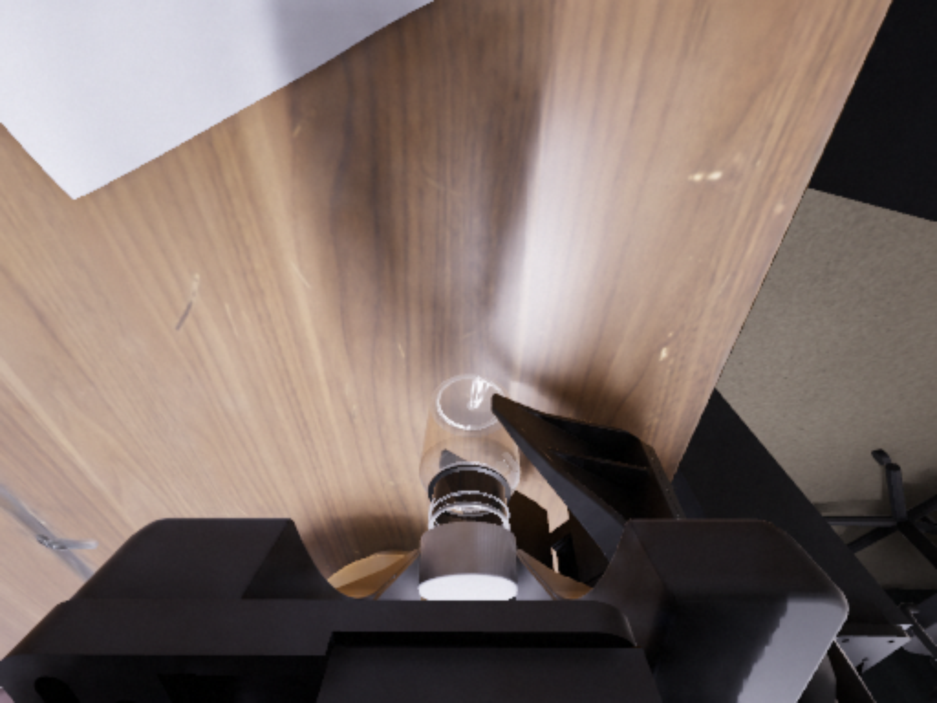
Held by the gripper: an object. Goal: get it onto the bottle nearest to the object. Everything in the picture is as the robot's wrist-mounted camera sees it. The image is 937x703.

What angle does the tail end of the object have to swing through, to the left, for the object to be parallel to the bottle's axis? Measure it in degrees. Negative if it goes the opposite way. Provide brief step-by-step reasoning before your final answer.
Leading end at (470, 540)
10 mm back along its center line: (470, 567)
If it were straight, that would be at (470, 565)
The difference has a component of 0.6 px to the right
At about 2.68 px/mm, that's 0.6 / 2.68 = 0.2 mm
Its tail end leans asin(0.2 / 10) = 1° that way, so its leading end points to the left
Answer: 1

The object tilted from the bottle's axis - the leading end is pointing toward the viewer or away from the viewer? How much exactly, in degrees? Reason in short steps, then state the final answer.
Leading end at (470, 540)
10 mm back along its center line: (470, 567)
If it were straight, that would be at (470, 565)
The difference has a component of 2.4 px away from the viewer
At about 1.41 px/mm, that's 2.4 / 1.41 = 1.7 mm
Its tail end leans asin(1.7 / 10) = 10° that way, so its leading end points toward the viewer
Answer: toward, 10°

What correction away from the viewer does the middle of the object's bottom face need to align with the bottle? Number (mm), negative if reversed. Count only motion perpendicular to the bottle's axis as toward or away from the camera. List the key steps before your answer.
Leading end at (470, 540), bottle at (468, 530)
Gap along the axis ≈ 3.8 mm
Pushed straight on, it lands at (470, 530)
Its miss has a component of 0.5 px away from the viewer
Scale that way ≈ 1.44 px/mm
Offset = 0.5 / 1.44 = 0.3 mm
Answer: -0.3
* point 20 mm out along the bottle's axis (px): (467, 583)
